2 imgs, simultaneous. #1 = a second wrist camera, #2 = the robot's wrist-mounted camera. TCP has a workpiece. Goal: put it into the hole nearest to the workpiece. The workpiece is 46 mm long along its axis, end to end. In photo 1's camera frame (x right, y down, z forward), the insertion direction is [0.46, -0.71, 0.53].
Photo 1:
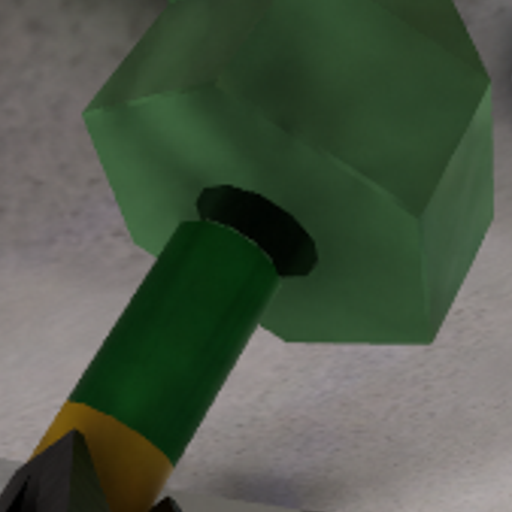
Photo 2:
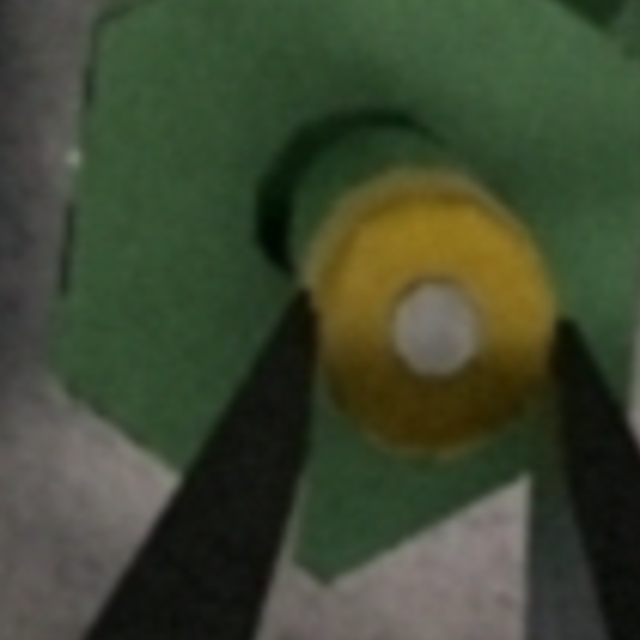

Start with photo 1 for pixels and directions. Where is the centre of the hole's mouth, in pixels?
(256, 232)

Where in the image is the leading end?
(231, 252)

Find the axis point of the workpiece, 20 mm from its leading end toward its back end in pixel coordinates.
(159, 369)

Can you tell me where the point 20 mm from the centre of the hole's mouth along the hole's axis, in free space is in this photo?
(186, 343)

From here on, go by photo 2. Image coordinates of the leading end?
(383, 224)

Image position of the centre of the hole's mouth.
(362, 220)

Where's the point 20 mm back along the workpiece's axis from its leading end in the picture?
(403, 262)

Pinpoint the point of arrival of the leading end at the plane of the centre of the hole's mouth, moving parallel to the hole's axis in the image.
(377, 214)

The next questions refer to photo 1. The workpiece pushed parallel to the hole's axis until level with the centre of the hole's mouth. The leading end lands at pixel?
(247, 226)

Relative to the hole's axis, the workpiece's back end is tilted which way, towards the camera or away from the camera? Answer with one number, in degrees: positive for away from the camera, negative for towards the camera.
3

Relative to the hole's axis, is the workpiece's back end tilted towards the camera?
No

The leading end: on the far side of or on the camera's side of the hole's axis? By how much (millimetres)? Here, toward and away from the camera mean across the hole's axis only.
0 mm

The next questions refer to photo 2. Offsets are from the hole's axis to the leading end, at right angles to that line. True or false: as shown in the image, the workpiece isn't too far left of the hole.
True
